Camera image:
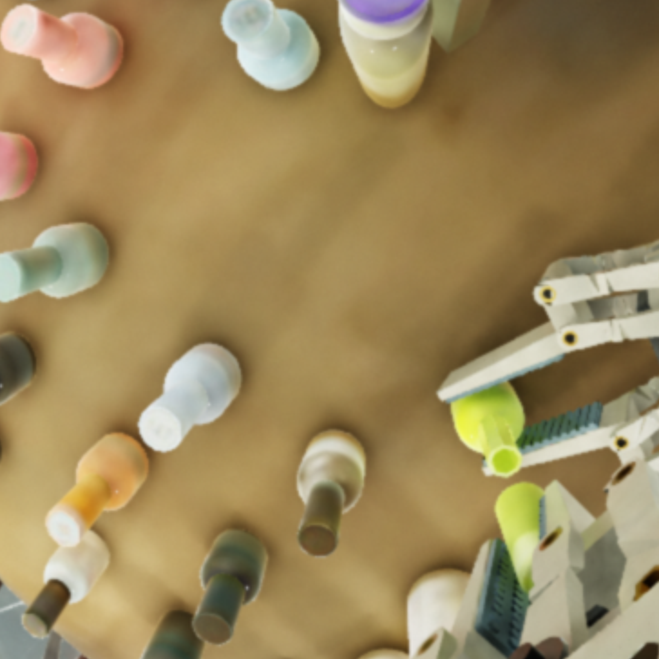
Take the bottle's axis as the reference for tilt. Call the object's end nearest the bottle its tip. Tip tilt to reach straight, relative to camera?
3° away from the camera.
